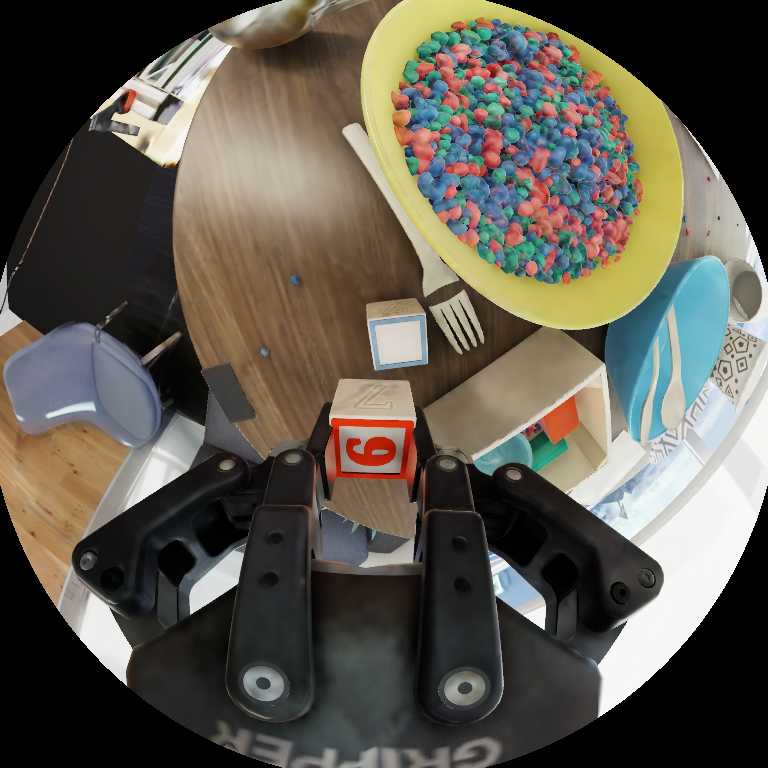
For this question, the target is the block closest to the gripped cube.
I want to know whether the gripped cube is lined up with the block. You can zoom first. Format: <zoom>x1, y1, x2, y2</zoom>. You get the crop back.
<zoom>210, 260, 460, 510</zoom>
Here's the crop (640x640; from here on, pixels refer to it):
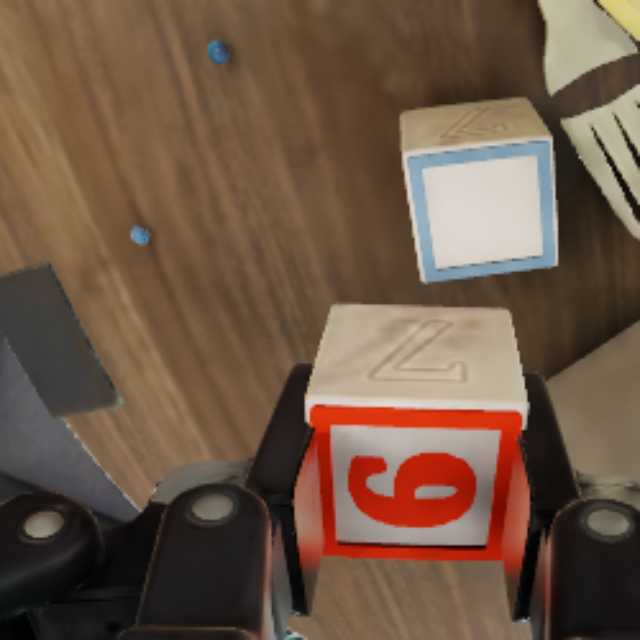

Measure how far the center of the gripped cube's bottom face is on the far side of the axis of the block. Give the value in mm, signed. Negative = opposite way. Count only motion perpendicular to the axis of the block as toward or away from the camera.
15.7

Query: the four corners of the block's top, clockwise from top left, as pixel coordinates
[405, 157], [551, 139], [556, 266], [424, 284]

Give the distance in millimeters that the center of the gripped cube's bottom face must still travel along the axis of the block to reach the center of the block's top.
29.6 mm

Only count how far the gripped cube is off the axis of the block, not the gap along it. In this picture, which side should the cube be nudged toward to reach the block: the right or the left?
It should be nudged toward the right.

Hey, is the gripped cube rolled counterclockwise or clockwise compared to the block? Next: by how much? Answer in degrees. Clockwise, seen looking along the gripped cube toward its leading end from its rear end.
clockwise, 9°

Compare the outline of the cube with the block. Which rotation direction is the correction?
Counterclockwise

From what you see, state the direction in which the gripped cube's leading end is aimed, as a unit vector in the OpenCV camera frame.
[-0.02, -0.46, 0.89]

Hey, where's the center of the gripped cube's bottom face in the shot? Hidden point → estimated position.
[417, 380]

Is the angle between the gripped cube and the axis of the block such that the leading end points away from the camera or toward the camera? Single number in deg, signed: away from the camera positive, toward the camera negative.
6

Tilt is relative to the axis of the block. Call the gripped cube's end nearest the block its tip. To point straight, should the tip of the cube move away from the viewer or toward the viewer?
toward

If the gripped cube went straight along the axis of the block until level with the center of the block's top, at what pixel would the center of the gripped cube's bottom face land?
[411, 294]

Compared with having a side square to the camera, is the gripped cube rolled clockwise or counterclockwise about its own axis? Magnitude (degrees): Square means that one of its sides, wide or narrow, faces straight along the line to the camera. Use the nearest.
0°

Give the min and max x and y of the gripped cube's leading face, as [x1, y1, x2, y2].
[330, 301, 509, 448]

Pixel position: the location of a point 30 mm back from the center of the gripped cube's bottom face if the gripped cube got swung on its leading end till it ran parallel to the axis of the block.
[427, 506]

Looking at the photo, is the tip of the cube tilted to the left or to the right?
To the right.

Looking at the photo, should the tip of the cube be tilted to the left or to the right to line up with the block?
To the left.

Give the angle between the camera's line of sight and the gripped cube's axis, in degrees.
32°

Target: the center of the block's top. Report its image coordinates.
[485, 214]

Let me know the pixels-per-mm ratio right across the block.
4.9

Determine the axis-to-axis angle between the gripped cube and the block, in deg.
7°
